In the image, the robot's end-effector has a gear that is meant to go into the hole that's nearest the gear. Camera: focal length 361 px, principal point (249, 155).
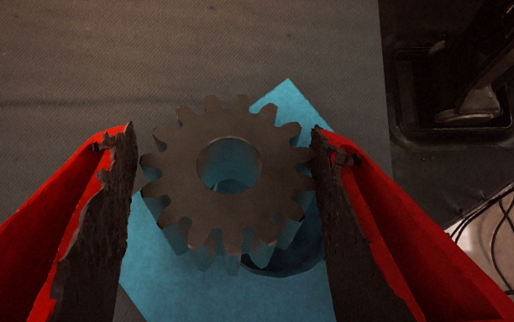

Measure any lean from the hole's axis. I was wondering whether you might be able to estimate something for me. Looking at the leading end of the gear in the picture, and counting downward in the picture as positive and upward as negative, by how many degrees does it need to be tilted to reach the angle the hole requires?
-17°

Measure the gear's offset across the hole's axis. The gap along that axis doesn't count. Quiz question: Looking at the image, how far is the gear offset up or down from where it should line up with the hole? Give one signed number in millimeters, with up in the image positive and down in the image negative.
+0.9 mm

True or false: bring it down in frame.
True

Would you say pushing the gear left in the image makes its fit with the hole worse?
Yes

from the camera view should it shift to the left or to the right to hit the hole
to the right

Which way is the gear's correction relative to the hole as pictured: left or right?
Right
